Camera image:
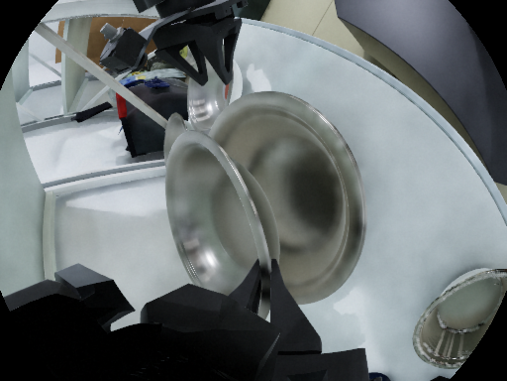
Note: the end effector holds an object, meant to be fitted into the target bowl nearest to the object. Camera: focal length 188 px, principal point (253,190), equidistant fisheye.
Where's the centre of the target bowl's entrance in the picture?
(251,208)
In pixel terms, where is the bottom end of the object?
(238,223)
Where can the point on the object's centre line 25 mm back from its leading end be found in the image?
(221,229)
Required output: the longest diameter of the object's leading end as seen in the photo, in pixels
103
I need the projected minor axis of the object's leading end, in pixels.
58
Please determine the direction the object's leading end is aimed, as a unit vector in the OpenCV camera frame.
[0.75, -0.17, 0.64]
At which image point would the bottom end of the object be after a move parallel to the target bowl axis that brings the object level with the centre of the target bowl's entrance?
(242,222)
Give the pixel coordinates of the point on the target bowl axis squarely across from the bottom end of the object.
(247,210)
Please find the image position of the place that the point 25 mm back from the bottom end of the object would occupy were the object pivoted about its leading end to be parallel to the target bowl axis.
(221,229)
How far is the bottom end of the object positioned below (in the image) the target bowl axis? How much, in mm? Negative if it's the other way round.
12
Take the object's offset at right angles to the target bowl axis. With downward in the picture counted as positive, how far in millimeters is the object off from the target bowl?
+12 mm
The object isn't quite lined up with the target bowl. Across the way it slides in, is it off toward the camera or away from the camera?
away
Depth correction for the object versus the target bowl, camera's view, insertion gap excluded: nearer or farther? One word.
nearer
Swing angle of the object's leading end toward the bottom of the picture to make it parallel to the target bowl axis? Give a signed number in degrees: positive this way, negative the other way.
0
